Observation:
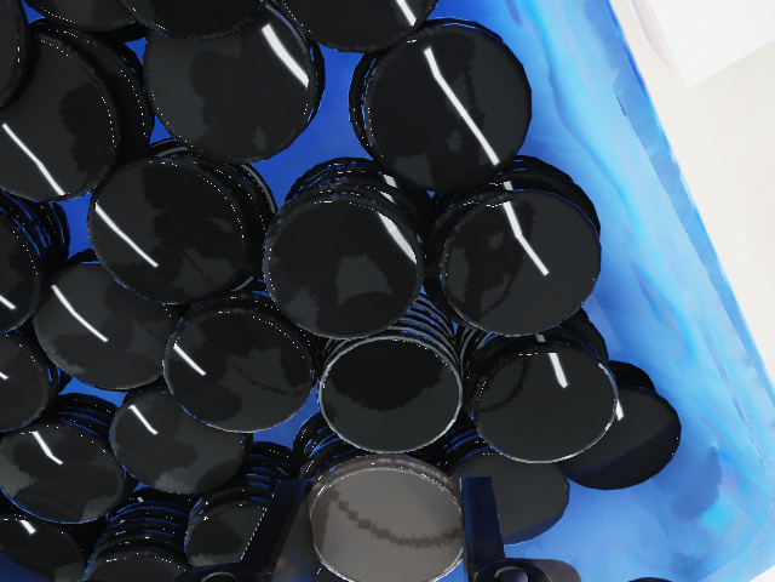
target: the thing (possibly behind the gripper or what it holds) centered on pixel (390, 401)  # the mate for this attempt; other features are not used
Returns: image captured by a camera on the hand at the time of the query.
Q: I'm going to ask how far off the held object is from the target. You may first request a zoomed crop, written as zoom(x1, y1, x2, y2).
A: zoom(230, 202, 610, 582)
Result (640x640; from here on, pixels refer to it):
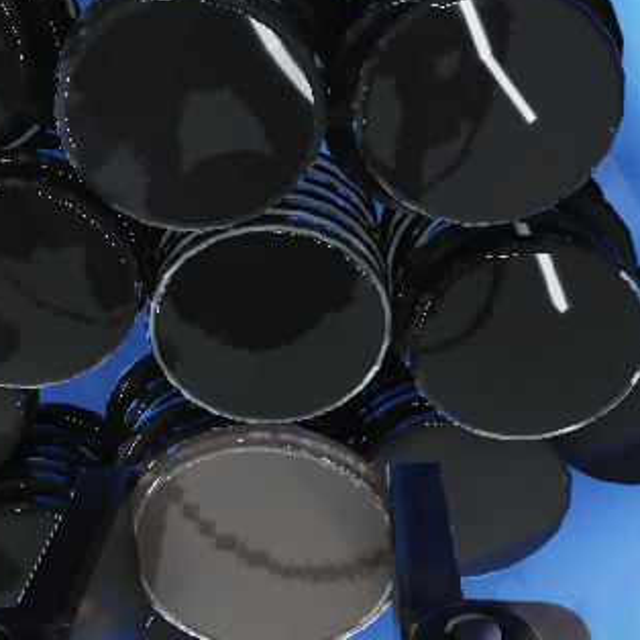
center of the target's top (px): [270, 334]
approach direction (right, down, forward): [-0.01, -0.47, 0.88]
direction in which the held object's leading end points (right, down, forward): [0.07, -0.44, 0.89]
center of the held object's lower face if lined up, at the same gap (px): [273, 480]
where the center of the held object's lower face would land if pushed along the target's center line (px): [263, 385]
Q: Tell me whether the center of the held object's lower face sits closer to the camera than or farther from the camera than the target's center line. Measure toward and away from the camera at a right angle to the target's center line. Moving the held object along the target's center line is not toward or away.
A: farther
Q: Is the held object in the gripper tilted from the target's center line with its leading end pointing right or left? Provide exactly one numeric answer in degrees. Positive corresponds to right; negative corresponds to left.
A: 4.2
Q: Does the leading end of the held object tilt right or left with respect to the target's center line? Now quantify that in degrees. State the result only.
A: right, 4.2°
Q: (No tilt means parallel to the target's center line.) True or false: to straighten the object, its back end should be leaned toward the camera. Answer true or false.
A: false
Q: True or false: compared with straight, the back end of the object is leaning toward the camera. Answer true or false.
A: true
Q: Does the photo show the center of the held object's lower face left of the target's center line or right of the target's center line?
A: left
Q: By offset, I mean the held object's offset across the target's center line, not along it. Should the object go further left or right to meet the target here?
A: right
